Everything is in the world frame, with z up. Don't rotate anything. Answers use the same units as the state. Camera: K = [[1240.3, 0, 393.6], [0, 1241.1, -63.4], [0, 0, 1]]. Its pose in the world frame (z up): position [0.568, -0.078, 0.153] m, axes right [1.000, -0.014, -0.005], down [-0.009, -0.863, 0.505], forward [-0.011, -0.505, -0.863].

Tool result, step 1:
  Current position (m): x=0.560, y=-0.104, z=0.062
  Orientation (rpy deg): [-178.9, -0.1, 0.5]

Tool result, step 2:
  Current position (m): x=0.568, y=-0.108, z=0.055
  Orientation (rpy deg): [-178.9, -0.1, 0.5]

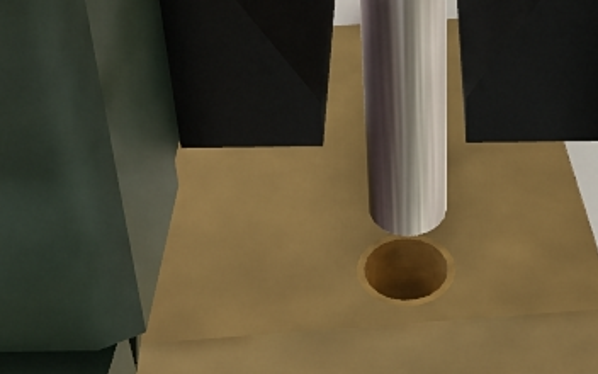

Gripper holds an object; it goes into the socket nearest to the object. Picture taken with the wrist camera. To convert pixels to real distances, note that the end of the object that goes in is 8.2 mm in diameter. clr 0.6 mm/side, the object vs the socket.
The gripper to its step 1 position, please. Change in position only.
x=-0.008, y=0.004, z=0.007
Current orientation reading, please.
[-178.9, -0.1, 0.5]
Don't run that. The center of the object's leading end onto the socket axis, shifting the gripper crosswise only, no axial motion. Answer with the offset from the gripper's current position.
x=0.000, y=0.000, z=-0.003
